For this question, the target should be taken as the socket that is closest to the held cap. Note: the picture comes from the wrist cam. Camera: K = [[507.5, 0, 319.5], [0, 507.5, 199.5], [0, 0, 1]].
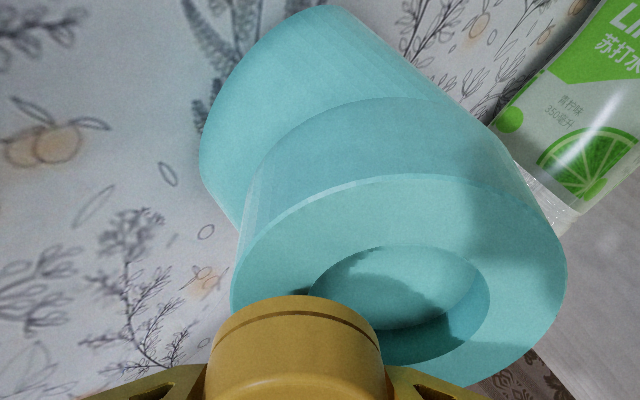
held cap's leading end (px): (296, 354)
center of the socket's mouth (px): (396, 311)
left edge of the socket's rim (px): (304, 317)
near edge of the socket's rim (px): (397, 243)
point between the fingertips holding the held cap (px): (297, 386)
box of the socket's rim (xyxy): [304, 243, 489, 366]
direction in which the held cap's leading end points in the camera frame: [-0.03, -0.55, 0.83]
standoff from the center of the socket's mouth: 9.6 mm
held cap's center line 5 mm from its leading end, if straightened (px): (295, 379)
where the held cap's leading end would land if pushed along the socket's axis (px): (297, 312)

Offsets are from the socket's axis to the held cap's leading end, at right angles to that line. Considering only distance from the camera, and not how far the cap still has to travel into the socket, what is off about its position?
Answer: It is too close to the camera

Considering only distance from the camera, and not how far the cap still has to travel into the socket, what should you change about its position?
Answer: Move it farther from the camera

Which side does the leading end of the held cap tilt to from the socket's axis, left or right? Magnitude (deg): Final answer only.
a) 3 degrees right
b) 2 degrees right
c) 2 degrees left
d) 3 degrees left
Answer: c

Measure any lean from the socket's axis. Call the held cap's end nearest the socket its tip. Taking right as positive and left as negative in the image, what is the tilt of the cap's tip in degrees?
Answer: -2°

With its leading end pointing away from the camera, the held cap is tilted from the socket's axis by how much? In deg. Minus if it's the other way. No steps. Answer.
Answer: +4

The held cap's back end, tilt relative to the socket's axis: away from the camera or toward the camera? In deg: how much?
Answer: toward, 4 degrees
